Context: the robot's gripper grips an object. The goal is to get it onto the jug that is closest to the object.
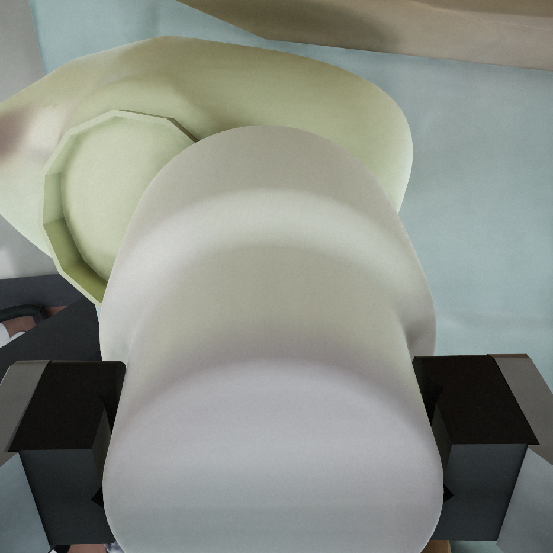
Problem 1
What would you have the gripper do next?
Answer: Tilt the object's rear end 13° left and 10° up in the image, pivoting on its leading end. Shift the object 35 mm left and 5 mm up in the image. Then push it straight on.
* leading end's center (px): [263, 255]
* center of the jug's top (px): [130, 218]
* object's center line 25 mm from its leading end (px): [266, 316]
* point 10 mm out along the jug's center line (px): [111, 227]
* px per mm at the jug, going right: 3.8
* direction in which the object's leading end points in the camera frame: [0.01, -0.42, 0.91]
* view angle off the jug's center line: 28°
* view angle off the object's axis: 25°
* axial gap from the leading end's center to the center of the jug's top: 8 mm
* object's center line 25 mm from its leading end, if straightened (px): [233, 291]
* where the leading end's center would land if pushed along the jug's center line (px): [271, 246]
